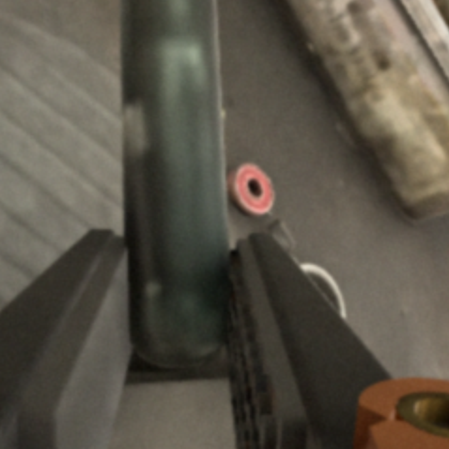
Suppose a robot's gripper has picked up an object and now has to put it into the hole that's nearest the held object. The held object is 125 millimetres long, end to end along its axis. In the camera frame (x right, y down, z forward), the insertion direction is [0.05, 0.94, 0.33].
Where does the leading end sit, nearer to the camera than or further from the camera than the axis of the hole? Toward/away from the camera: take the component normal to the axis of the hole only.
nearer
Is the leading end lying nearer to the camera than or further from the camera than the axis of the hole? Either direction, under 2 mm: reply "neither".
nearer
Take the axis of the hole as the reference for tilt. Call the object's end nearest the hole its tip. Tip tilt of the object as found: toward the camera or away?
As found, the tip is tilted 3° away from the camera.
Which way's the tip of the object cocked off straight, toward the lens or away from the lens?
Away
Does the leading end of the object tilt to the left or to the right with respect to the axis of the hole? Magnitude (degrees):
1° right
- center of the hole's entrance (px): [158, 352]
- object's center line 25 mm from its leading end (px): [172, 220]
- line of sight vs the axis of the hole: 68°
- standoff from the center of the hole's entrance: 1.3 mm
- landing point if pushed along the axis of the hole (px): [181, 370]
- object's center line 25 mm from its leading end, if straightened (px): [174, 218]
